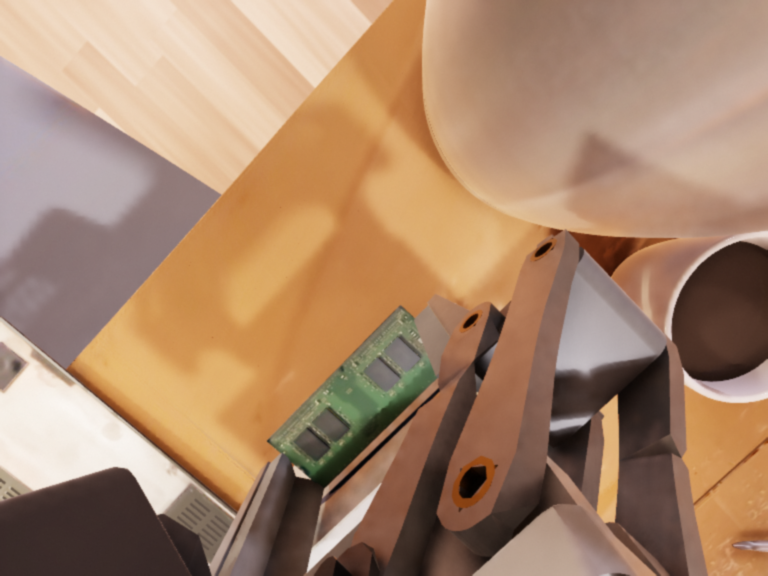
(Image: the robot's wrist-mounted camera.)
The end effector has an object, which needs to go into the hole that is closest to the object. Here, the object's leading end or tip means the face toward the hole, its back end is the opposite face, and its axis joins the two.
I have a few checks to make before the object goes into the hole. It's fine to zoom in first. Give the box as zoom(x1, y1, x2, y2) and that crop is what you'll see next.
zoom(260, 290, 520, 550)
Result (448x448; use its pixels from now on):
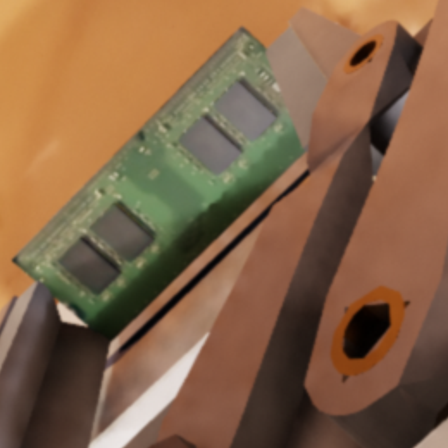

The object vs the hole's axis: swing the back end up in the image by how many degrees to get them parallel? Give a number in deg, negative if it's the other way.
1

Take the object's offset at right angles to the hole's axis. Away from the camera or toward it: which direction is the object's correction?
Away from the camera.

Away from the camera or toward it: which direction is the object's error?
Toward the camera.

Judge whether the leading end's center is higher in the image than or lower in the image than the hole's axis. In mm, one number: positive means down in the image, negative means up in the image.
0.2

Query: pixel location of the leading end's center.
[221, 233]

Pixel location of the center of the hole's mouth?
[234, 243]

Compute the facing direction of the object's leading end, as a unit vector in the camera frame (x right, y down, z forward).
[0.72, 0.69, 0.12]

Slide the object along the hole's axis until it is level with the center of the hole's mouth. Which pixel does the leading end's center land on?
[237, 247]
